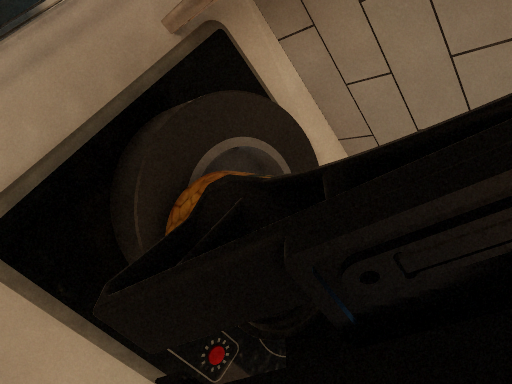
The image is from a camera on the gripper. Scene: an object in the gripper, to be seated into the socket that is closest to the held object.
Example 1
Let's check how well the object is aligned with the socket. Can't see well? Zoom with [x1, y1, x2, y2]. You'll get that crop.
[80, 100, 360, 380]
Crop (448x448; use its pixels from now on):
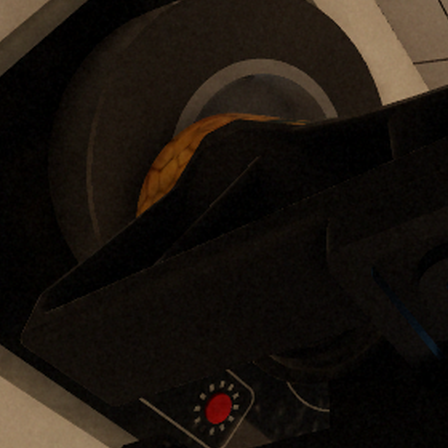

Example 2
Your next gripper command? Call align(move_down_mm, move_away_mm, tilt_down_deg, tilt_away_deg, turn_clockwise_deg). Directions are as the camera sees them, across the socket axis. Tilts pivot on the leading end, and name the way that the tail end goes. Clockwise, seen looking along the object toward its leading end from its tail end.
align(-16.7, 15.2, -5, 0, 0)
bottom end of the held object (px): (230, 210)
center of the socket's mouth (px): (267, 167)
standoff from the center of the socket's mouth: 4.3 mm
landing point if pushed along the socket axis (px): (223, 209)
